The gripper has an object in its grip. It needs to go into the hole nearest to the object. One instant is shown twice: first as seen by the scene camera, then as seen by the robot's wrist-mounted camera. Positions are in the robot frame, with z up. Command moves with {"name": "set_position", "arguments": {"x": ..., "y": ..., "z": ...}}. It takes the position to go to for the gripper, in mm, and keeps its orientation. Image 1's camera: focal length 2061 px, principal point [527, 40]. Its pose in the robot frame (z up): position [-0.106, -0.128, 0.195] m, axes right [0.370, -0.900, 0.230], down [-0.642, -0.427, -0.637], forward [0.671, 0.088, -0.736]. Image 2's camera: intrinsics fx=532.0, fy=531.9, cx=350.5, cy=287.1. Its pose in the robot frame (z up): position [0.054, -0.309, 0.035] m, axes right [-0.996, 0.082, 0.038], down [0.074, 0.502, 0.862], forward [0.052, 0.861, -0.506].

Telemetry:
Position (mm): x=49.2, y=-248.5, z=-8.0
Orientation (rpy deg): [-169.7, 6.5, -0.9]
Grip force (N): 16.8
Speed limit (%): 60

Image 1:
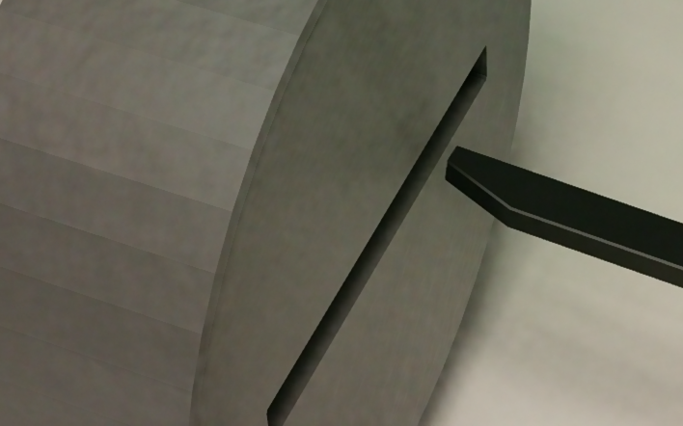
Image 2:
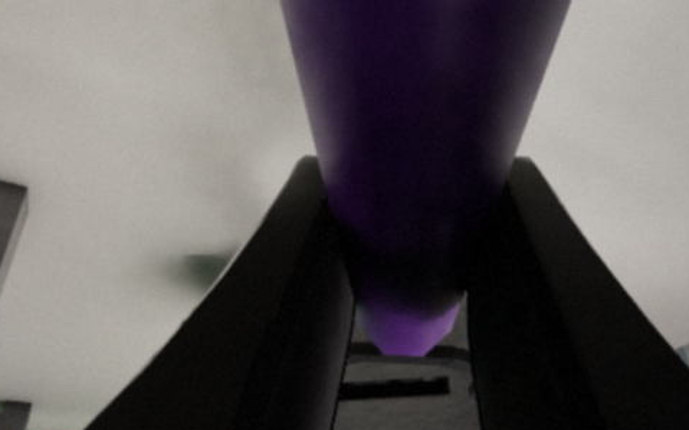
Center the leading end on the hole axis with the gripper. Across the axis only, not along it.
{"name": "set_position", "arguments": {"x": 65.4, "y": -249.0, "z": -10.2}}

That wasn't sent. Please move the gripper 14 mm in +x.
{"name": "set_position", "arguments": {"x": 63.2, "y": -248.5, "z": -8.0}}

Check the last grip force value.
16.8 N
